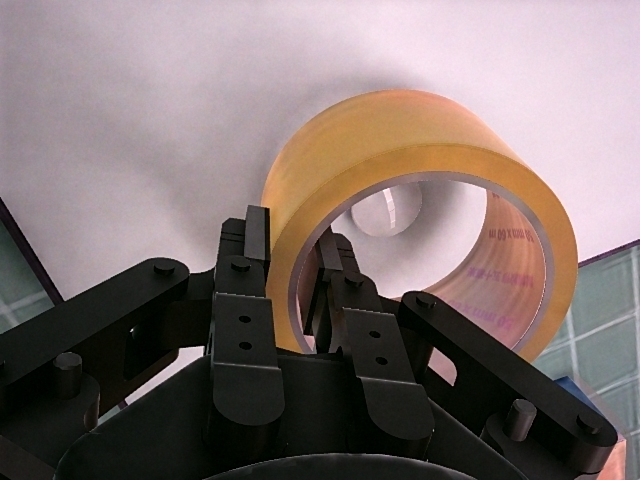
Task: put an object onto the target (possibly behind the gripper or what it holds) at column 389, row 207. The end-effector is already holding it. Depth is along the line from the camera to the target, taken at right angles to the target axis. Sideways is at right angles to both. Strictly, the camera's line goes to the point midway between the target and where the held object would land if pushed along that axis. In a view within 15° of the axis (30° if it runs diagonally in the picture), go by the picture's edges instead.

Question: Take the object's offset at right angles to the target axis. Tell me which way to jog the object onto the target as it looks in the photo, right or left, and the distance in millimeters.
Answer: Right, 2.1 millimeters
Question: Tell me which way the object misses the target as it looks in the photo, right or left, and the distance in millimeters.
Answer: Left, 2.1 millimeters
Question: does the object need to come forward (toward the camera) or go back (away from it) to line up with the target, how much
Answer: back, 5.2 mm
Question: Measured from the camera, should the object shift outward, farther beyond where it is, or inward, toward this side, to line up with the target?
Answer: Outward
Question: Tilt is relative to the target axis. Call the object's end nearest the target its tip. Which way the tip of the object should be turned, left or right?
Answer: It should be turned to the left.
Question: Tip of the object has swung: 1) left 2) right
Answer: 2
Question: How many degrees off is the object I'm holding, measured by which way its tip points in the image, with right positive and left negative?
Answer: 7°
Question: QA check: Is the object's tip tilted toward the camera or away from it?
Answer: The tip is tilted 6° away from the camera.
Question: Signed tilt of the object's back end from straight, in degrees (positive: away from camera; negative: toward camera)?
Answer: -6°
